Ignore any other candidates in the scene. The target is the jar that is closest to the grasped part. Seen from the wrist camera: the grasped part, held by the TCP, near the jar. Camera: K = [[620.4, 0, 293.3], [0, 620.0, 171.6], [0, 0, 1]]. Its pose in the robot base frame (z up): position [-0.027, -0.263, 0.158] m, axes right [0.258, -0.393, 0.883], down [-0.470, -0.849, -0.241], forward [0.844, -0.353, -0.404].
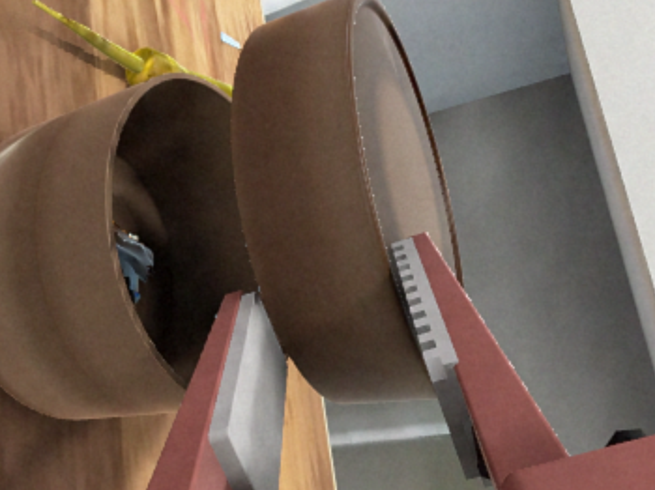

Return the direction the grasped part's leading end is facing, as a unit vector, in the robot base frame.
[-0.04, 0.05, -1.00]
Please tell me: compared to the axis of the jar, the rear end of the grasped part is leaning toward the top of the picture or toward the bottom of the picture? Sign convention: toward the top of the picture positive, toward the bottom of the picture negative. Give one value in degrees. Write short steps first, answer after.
Leading end at (322,205)
20 mm back along its center line: (397,189)
If it were straight, that would be at (395,188)
The difference has a component of 1.9 px toward the bottom of the picture
At about 4.03 px/mm, that's 1.9 / 4.03 = 0.5 mm
Its rear end leans asin(0.5 / 20) = 1° that way, so its leading end points toward the top of the picture
So: -1
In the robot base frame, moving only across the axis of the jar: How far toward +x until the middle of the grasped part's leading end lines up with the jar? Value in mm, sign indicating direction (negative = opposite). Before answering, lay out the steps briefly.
Move toward the bottom of the picture ≈ 0.6 mm, along [-0.45, -0.89, 0.00]
Move further from the camera ≈ 6.1 mm, along [0.89, -0.45, 0.00]
x: 0.6 × -0.45 + 6.1 × 0.89 = 5.2 mm
So: 5.2
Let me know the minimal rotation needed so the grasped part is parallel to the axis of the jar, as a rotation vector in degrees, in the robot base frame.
[-3, -2, 0]
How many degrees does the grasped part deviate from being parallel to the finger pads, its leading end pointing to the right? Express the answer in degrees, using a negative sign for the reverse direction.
-76
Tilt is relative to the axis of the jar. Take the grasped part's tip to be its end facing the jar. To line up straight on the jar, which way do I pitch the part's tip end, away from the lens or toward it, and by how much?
Away from the lens, 3°
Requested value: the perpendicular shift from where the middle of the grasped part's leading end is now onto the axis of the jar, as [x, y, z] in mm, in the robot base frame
[5.2, -3.3, 0.0]
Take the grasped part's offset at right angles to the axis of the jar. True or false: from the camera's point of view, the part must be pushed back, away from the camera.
True
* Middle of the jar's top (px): (225,231)
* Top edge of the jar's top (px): (187,72)
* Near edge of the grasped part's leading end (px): (240,225)
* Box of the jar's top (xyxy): [106, 71, 301, 407]
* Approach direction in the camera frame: [-0.88, 0.24, 0.40]
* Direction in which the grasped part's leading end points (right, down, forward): [-0.91, 0.22, 0.36]
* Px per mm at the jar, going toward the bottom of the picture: 3.4
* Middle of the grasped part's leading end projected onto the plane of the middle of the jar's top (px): (213,232)
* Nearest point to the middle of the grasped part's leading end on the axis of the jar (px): (331,206)
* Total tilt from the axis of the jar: 3 degrees
